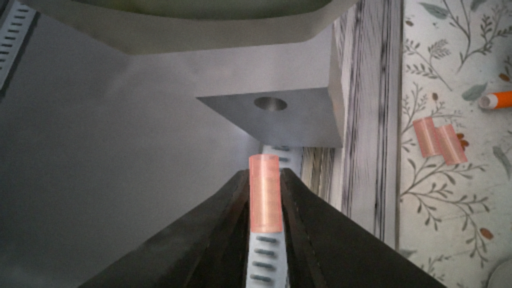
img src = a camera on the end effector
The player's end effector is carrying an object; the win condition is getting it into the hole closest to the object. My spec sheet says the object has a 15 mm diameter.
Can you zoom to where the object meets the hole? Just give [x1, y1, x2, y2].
[170, 60, 390, 280]
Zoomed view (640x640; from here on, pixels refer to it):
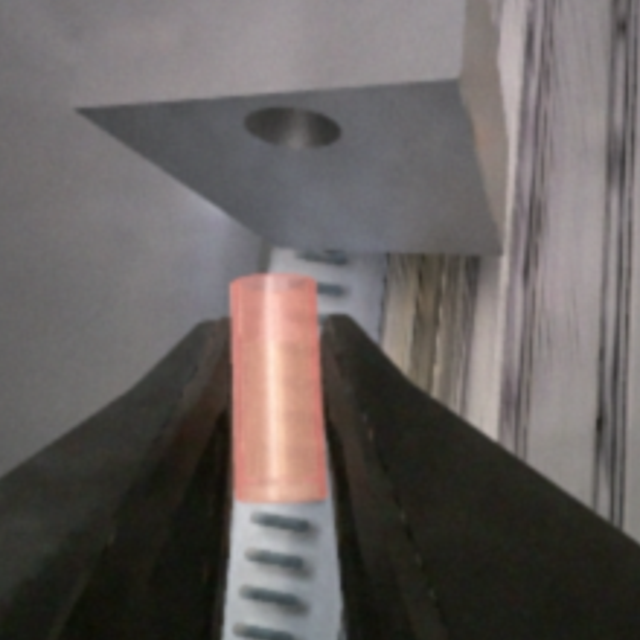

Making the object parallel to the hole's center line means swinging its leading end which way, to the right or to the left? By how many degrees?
right, 9°

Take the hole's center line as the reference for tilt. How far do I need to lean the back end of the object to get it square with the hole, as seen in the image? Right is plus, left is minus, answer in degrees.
-9°

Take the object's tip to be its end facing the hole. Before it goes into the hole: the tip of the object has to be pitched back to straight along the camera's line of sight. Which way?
Toward the lens

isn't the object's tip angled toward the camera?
no

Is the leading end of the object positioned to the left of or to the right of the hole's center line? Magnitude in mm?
right, 0.1 mm

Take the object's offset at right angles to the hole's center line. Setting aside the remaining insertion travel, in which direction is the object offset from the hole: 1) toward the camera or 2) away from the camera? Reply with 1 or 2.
1

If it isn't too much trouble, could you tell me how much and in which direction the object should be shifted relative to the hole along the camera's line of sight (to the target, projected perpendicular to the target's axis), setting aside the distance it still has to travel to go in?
2.2 mm away from the camera

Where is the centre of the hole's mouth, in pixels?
(292, 128)

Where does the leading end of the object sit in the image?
(273, 283)

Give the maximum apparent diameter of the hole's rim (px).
98 px

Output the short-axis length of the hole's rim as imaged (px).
39 px

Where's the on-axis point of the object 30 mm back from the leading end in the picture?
(279, 464)

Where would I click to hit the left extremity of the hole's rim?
(243, 123)

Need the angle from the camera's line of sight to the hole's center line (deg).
67°

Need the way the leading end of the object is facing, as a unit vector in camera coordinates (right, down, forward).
[-0.02, -0.96, 0.28]

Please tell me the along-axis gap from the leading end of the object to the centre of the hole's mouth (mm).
30.1 mm

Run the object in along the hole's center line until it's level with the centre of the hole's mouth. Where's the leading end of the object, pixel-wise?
(293, 124)
